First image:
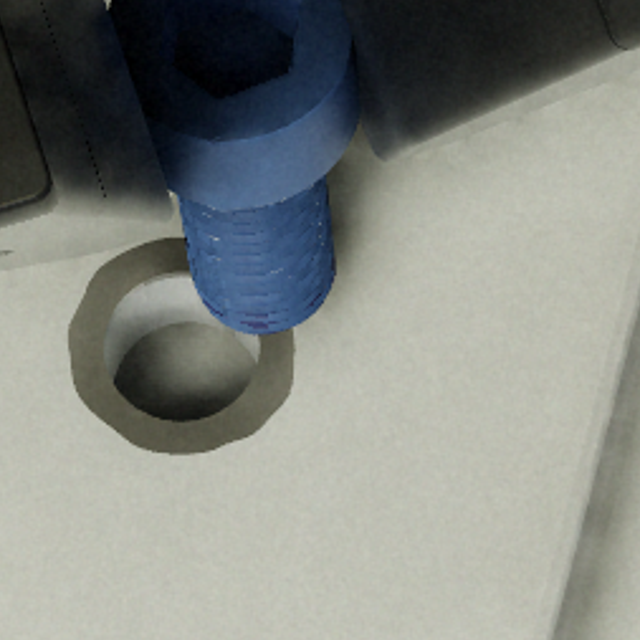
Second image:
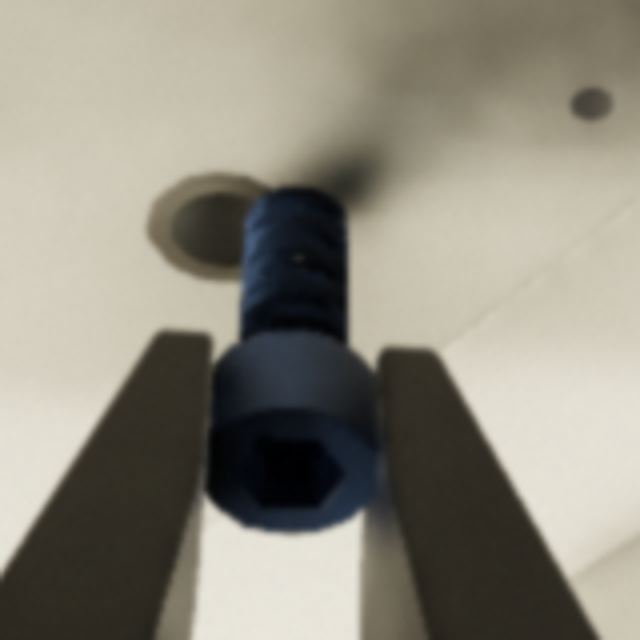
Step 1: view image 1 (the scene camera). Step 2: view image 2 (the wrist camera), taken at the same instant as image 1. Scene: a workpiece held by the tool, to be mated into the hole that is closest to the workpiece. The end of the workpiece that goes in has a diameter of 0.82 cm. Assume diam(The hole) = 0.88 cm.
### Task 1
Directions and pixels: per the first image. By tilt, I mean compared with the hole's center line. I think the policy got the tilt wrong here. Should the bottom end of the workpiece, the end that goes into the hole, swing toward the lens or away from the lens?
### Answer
away

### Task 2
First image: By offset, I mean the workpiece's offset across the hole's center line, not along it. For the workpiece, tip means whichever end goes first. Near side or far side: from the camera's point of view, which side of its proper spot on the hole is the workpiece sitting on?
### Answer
Far side

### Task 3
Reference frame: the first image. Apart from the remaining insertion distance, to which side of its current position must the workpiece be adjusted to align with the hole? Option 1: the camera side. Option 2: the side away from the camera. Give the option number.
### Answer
1

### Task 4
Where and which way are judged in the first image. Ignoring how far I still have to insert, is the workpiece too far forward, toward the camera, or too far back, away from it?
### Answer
It's too far back.

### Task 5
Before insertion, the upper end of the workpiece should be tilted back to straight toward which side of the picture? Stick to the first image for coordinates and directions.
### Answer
Right

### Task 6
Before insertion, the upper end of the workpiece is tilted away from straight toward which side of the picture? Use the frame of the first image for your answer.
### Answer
Left

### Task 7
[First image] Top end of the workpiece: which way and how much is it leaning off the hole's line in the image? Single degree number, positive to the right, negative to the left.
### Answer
-2°

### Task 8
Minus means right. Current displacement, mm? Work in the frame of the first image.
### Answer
-5.0 mm

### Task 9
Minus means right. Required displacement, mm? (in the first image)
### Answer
5.0 mm

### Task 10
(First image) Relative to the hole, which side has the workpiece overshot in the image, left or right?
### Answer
Right
